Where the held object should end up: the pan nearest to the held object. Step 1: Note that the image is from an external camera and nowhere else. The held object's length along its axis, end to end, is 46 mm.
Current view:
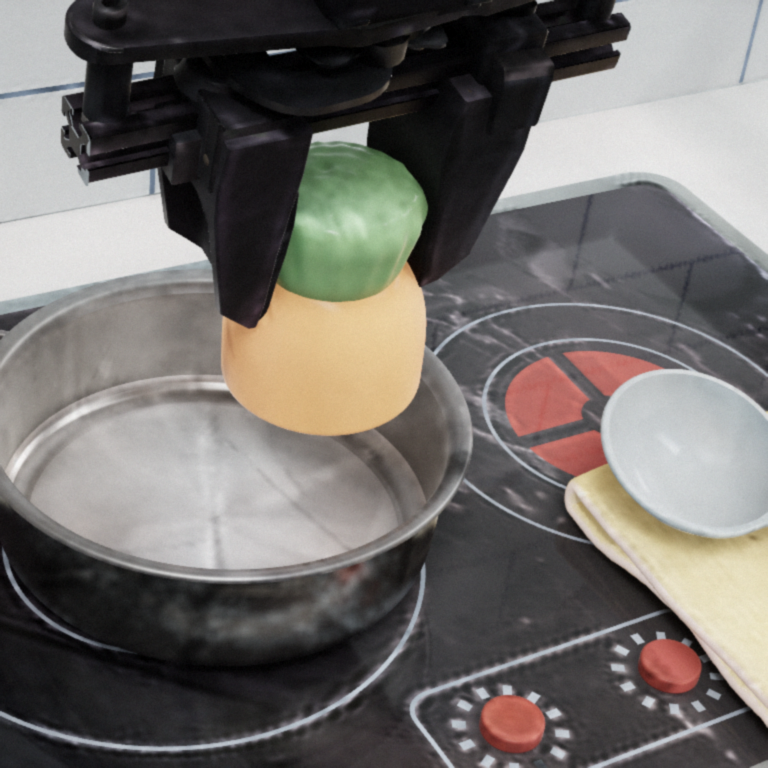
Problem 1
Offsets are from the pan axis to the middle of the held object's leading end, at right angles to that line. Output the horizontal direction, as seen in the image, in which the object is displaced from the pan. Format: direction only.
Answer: right
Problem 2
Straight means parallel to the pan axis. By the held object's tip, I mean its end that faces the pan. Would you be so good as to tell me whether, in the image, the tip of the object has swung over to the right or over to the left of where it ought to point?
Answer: It has swung 2° over to the right.
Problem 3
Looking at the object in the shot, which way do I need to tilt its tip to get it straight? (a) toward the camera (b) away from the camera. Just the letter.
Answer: a
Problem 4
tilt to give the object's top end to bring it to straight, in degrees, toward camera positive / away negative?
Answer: -2°
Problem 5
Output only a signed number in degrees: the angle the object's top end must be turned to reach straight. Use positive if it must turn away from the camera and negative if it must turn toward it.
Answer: 2
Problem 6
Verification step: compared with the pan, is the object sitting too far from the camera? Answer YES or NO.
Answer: NO
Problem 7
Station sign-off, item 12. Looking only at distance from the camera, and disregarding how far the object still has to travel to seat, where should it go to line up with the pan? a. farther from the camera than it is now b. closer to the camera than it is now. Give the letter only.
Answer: a
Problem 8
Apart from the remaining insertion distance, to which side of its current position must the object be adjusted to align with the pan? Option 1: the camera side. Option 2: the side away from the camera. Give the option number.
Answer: 2
